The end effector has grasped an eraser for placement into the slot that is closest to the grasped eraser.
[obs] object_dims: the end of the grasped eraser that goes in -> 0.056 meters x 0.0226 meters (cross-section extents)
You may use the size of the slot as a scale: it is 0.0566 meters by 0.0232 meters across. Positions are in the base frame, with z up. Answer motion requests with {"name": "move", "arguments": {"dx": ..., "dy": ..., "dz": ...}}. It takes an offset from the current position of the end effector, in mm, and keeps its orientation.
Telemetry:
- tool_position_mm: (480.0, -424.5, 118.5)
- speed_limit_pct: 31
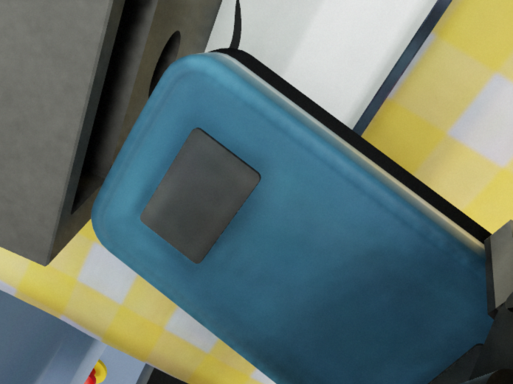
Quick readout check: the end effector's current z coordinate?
118.5
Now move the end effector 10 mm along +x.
{"name": "move", "arguments": {"dx": 10.0, "dy": 0.0, "dz": 0.0}}
